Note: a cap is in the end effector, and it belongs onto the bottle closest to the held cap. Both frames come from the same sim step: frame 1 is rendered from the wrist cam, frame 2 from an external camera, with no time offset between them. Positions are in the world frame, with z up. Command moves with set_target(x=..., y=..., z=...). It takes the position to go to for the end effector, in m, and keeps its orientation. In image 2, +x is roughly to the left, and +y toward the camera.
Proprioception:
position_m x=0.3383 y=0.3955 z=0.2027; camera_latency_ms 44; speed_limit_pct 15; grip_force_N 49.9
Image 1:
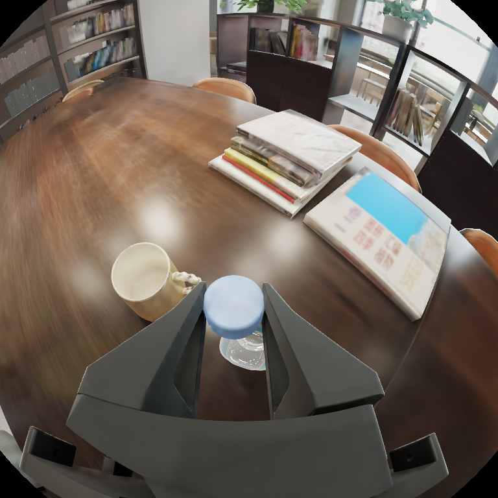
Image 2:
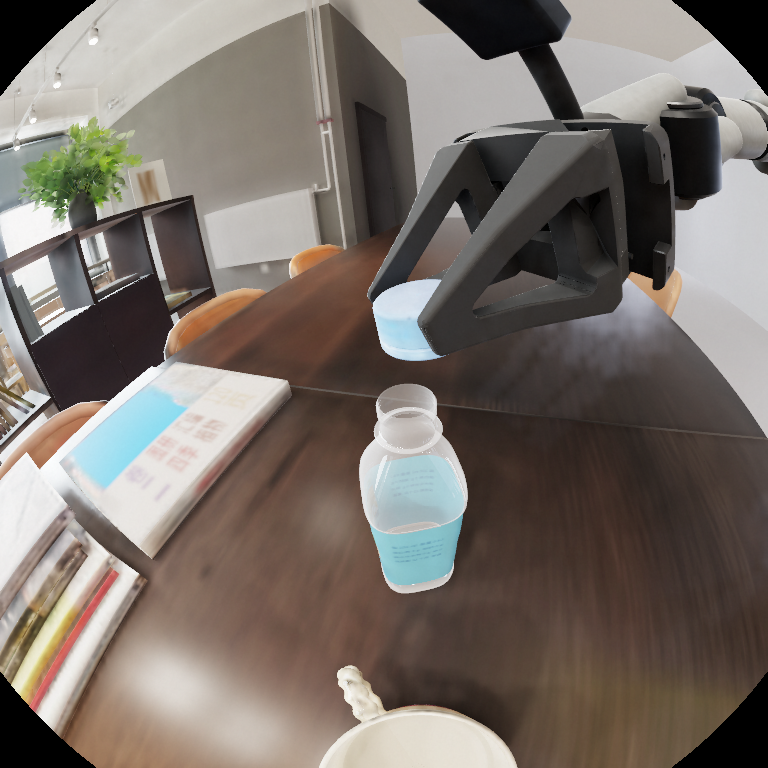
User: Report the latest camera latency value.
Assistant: 44 ms

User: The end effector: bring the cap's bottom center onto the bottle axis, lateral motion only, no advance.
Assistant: set_target(x=0.3484, y=0.3834, z=0.2027)

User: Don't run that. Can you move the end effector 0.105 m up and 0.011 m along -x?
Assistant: set_target(x=0.3273, y=0.3955, z=0.3077)
